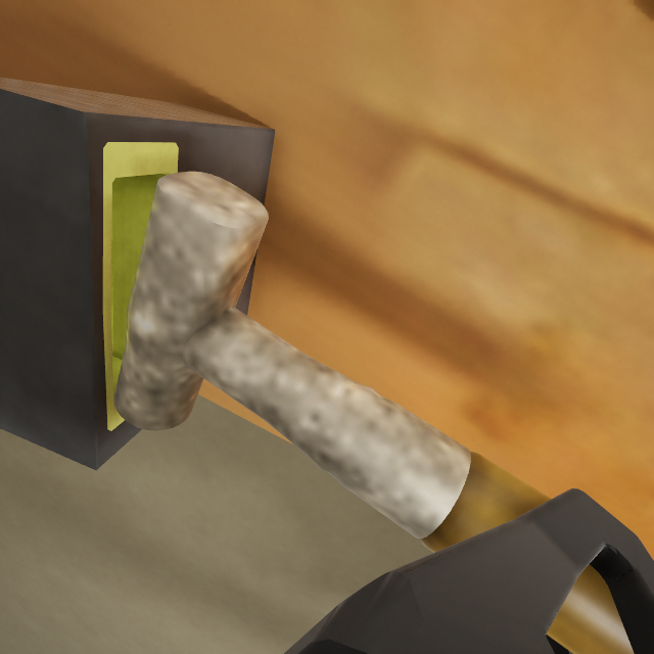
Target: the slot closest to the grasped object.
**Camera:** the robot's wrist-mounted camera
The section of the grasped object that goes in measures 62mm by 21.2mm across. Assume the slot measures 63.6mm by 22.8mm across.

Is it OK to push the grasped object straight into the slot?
No. Swing the grasped object's back end 13.8° up in the image and 3.5° toward the camera, pivoting on its leading end. Turn it 2.6° clockwise, as seen from its back end. Shift the grasped object 1 mm down in the image and 14 mm away from the camera. Then guide it straight in.
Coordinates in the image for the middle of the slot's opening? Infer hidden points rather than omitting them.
(141, 295)
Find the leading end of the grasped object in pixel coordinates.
(144, 292)
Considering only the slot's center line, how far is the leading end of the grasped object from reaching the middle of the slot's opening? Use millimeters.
9 mm
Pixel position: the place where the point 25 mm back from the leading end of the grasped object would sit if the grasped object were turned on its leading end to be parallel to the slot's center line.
(240, 325)
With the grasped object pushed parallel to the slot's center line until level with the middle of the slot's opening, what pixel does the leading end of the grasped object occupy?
(111, 280)
